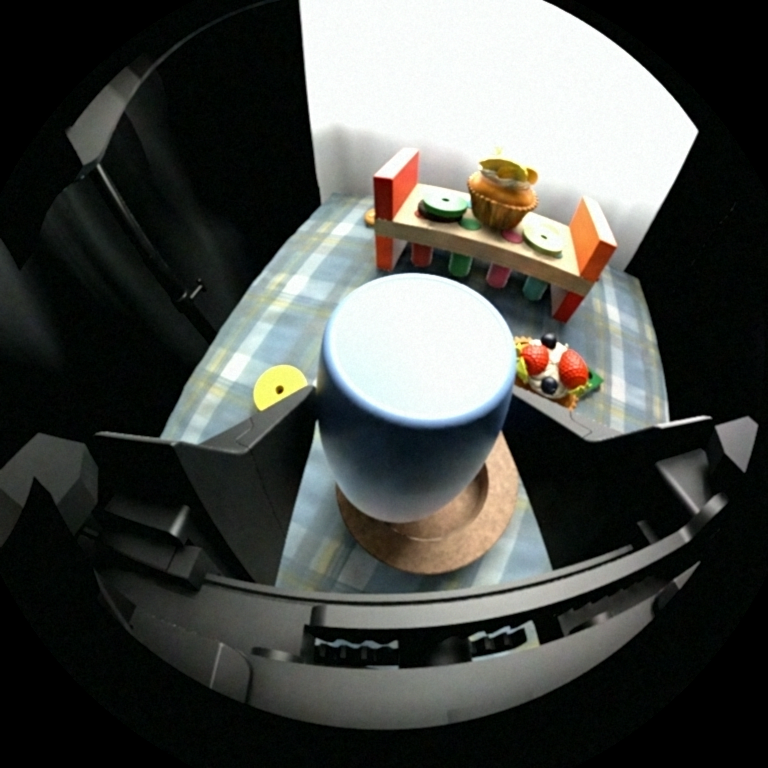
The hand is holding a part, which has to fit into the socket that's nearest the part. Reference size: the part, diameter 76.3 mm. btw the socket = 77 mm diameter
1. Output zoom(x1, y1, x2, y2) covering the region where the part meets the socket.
zoom(220, 250, 550, 580)
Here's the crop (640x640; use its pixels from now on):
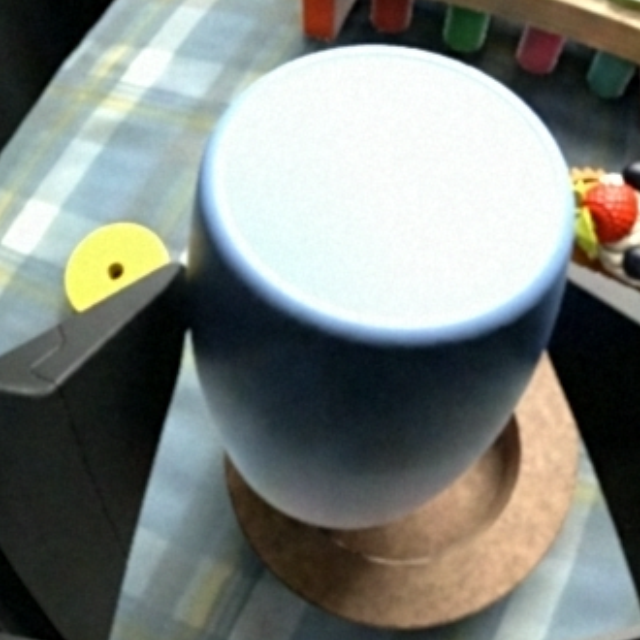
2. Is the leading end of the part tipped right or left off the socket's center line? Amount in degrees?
left, 1 degree
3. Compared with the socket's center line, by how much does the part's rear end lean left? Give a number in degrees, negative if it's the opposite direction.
-1
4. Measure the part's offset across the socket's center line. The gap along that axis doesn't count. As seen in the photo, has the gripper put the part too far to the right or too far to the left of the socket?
It has put it too far to the left.
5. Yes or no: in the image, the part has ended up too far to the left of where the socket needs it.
Yes
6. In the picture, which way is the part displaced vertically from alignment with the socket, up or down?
Up
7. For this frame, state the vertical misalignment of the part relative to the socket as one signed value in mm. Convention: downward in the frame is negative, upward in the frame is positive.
+12.0 mm
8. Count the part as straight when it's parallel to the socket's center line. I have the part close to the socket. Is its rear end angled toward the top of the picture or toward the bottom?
Top
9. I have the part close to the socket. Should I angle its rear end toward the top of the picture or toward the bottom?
Bottom
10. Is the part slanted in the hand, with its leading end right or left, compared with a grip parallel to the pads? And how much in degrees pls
left, 1 degree
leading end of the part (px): (348, 399)
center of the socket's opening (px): (408, 447)
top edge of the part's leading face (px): (345, 285)
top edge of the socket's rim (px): (403, 335)
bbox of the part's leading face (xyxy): [219, 285, 474, 528]
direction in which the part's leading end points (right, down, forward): [-0.01, 0.51, 0.86]
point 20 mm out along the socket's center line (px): (418, 437)
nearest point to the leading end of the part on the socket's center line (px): (417, 437)
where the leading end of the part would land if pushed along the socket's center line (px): (346, 412)
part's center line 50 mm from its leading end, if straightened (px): (357, 348)
